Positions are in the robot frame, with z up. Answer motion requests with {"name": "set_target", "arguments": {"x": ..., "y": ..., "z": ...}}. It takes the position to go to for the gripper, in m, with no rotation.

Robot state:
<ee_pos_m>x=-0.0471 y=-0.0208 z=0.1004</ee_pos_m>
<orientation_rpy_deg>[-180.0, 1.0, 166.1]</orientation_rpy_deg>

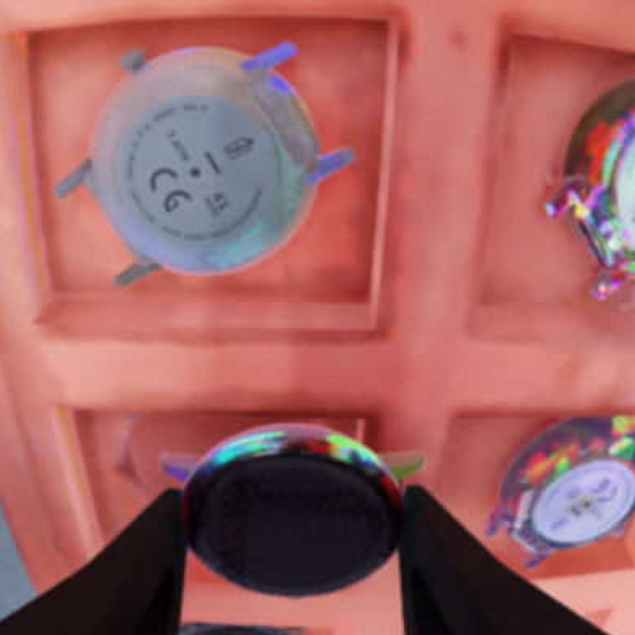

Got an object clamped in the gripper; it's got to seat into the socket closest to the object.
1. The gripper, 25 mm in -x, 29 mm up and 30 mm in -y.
{"name": "set_target", "arguments": {"x": -0.0721, "y": -0.0508, "z": 0.1294}}

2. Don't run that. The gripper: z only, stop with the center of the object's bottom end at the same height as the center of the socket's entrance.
{"name": "set_target", "arguments": {"x": -0.0471, "y": -0.0208, "z": 0.0895}}
